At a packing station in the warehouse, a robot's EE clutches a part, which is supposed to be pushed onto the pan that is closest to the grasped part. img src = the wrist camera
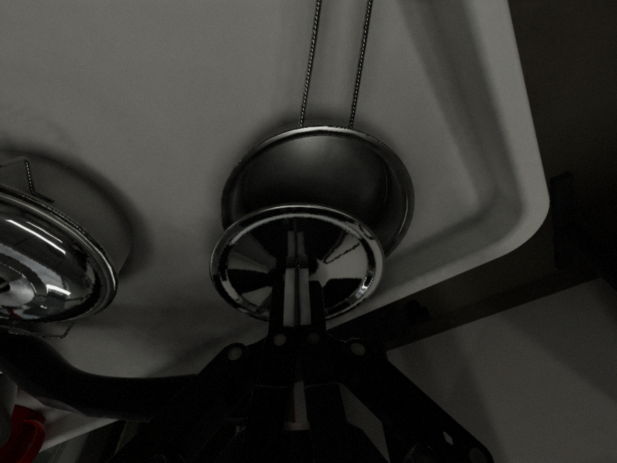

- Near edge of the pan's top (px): x=314, y=125
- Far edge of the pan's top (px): x=320, y=285
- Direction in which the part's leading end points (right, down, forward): [-0.05, -0.64, 0.77]
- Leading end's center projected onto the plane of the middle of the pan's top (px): x=298, y=269

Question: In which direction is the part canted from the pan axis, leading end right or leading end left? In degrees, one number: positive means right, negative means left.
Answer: 0.1

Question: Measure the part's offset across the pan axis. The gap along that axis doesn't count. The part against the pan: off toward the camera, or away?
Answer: away
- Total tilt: 0.5°
